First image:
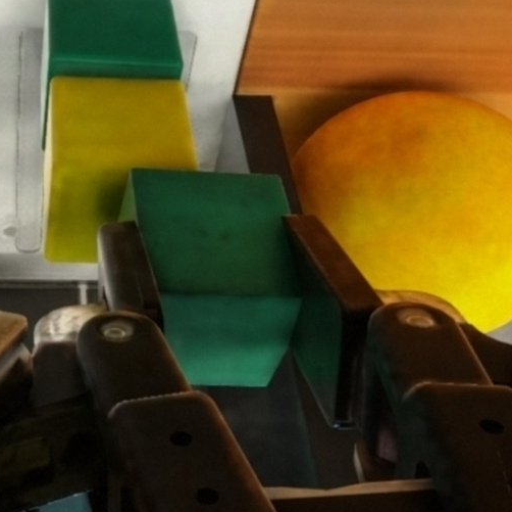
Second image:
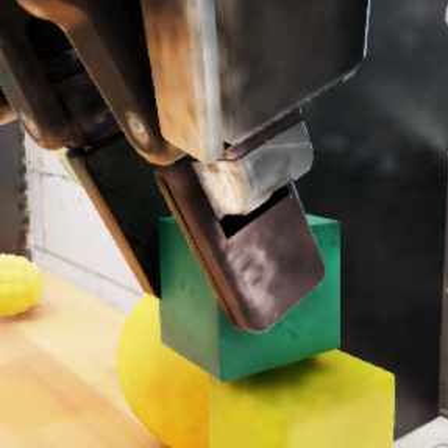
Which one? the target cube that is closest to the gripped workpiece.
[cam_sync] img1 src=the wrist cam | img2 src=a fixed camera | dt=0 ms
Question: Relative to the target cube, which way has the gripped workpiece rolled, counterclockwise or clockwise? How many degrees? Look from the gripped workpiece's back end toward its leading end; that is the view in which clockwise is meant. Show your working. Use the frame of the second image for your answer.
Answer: Across its leading end, its midline runs from (188, 362) to (303, 332)
Matched to the target cube, that would run from (190, 363) to (301, 331)
So it's rolled about 3° clockwise
Final answer: Clockwise, 3°
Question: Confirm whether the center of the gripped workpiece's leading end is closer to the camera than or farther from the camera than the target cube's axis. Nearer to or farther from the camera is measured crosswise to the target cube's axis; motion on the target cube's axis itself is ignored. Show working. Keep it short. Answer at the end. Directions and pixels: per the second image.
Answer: The second image: leading end at (249, 346), target cube at (302, 370)
The first image: leading end at (189, 220), target cube at (117, 222)
Let g be the gap along the axis, d the offset away from the second image's camera, and s the offset to the right in the second image
s ≈ -11.5 mm
In the second image it looks 5.7 mm out along the axis: 0.92 g + 0.4 d + 0.02 s = 5.7
In the first image it looks 14.4 mm across the axis (right is positive): 0.71 d - 0.71 s = 14.4
Solving: g = 2.6 mm, d = 8.8 mm
Final answer: Farther
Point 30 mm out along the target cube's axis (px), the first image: (128, 346)
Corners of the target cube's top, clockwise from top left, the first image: (51, 171), (199, 174), (176, 268), (44, 265)
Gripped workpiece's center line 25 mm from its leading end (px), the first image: (208, 323)
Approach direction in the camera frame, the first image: [-0.02, -0.73, 0.68]
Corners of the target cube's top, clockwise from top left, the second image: (206, 369), (313, 337), (398, 372), (288, 416)
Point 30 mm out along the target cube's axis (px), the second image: (303, 235)
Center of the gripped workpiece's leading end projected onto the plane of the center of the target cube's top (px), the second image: (250, 357)
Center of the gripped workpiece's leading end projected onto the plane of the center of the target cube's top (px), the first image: (187, 210)
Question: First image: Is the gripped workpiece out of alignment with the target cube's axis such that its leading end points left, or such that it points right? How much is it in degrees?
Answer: Left, 1°
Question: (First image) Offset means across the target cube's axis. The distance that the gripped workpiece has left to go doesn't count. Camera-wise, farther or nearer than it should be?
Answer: Nearer
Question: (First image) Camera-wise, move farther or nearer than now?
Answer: Farther
